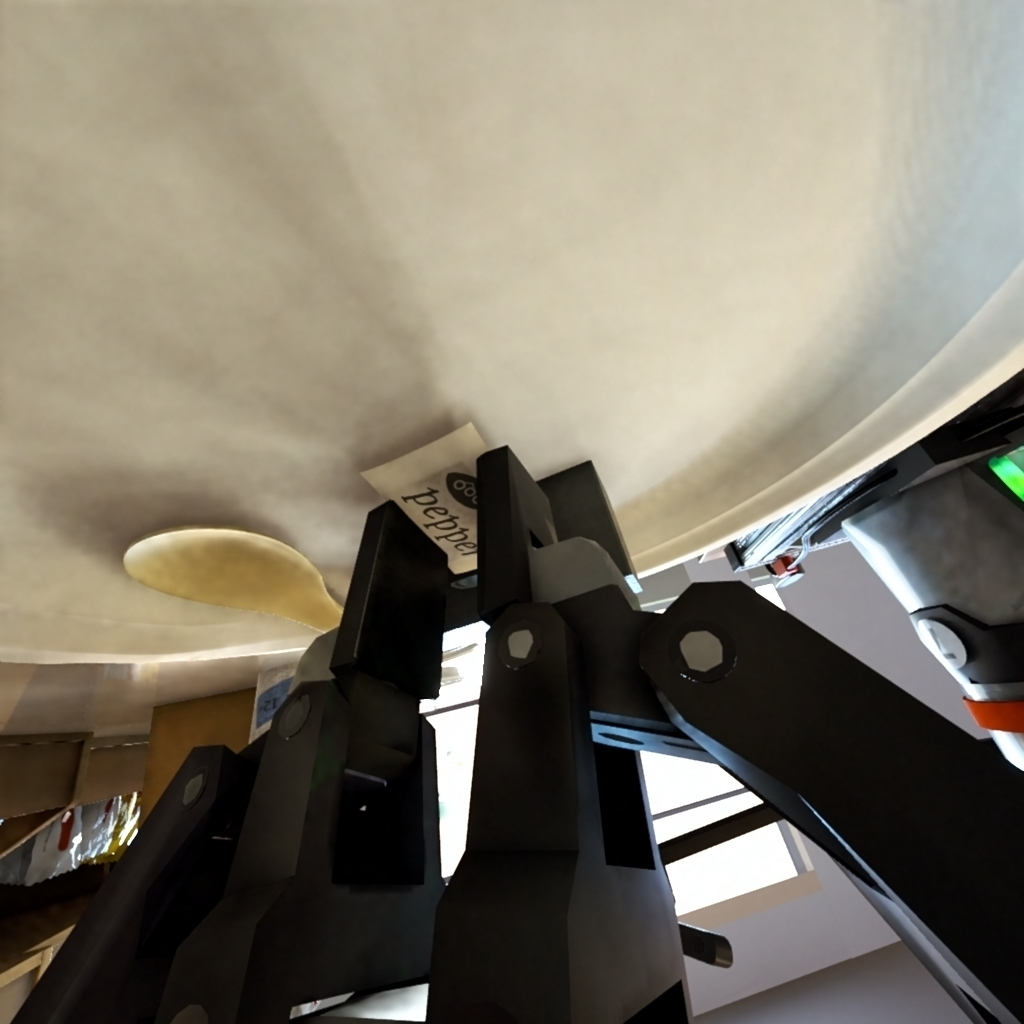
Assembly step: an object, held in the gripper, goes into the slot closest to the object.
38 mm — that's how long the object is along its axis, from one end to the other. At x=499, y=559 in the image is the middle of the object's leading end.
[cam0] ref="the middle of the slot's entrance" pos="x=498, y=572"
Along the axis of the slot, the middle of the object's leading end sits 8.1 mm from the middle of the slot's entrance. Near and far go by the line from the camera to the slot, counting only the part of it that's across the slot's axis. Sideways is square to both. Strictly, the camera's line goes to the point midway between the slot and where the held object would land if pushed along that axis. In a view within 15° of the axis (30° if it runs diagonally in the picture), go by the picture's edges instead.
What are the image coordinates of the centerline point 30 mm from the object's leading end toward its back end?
x=434, y=478
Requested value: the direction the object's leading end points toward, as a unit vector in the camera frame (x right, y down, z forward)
[0.44, 0.64, 0.63]
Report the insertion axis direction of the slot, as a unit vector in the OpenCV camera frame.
[0.37, 0.32, 0.87]
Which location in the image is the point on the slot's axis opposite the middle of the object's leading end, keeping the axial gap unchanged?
x=485, y=566
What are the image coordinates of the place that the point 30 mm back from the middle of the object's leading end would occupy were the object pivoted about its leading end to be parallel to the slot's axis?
x=436, y=526
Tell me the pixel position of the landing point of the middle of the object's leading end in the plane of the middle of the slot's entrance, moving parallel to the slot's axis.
x=511, y=566
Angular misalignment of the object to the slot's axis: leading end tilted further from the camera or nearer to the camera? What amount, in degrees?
Nearer, 16.6°
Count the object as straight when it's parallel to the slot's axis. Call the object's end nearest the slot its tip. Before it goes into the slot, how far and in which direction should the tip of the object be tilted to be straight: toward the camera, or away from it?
16.6° away from the camera
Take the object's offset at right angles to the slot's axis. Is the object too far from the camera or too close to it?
Too close to the camera, by 2.6 mm.
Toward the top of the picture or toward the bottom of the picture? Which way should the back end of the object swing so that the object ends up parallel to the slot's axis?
Down
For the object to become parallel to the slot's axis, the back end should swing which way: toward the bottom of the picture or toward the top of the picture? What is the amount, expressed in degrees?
Down, 17.1°
